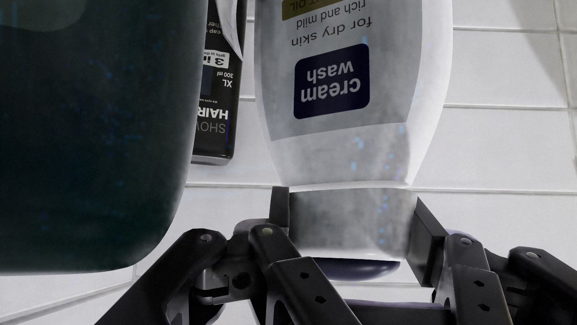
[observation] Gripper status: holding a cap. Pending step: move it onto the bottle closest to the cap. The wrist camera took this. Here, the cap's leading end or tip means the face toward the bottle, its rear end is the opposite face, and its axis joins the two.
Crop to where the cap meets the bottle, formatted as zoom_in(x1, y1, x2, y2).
zoom_in(130, 25, 430, 325)
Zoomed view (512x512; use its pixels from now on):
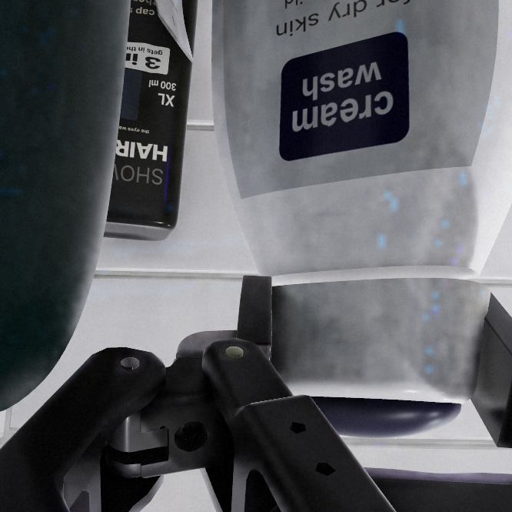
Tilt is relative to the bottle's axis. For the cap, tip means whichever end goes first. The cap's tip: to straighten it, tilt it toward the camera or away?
Toward, by 3°.
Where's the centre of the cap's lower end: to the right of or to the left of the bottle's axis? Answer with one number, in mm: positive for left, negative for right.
0
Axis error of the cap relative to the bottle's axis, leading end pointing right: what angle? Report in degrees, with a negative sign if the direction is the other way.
1
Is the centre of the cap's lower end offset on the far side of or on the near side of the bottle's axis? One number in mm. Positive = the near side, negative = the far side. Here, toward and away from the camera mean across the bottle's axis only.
15
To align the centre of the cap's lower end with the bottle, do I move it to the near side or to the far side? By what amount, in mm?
Far side, 15 mm
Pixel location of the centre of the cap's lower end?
(365, 293)
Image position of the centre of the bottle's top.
(365, 278)
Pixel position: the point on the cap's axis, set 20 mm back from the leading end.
(364, 374)
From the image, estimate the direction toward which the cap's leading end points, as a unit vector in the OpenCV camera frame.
[0.05, -0.97, 0.26]
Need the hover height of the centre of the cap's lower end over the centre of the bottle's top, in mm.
6 mm
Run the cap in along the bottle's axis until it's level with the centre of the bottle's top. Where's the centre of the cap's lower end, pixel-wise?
(365, 269)
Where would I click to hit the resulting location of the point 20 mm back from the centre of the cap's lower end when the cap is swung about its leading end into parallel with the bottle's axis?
(366, 374)
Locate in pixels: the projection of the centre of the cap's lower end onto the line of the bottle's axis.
(365, 299)
